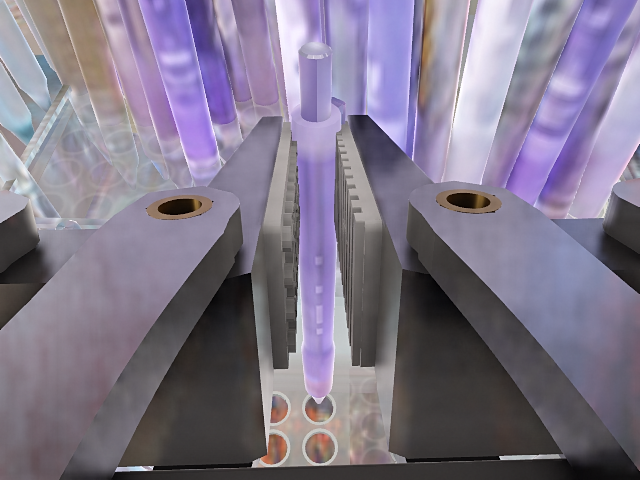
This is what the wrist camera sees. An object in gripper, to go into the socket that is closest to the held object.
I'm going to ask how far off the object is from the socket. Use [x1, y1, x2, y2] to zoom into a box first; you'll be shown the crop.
[270, 360, 370, 460]
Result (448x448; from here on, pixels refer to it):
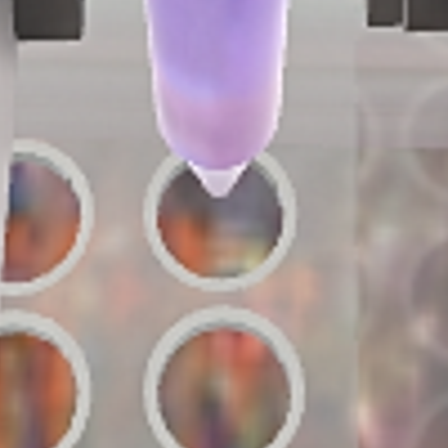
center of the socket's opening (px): (220,212)
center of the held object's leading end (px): (218,190)
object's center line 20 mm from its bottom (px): (217,88)
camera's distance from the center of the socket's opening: 20.1 cm
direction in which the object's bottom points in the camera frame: [0.00, 0.68, 0.74]
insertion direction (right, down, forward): [-0.01, 0.59, 0.81]
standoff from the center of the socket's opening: 1 mm
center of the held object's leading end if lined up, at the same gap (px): (220,208)
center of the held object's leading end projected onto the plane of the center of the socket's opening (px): (218,194)
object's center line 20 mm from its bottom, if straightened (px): (219,115)
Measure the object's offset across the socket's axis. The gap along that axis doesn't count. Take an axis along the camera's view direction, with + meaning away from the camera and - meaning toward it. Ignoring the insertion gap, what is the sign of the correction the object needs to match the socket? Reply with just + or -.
-
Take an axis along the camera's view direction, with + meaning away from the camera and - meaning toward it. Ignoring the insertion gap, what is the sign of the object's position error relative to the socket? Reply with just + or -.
+
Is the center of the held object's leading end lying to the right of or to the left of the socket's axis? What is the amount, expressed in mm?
0 mm
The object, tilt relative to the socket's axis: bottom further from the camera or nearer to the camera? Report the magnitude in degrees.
nearer, 6.5 degrees
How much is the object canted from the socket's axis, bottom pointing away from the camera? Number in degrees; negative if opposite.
-6.5
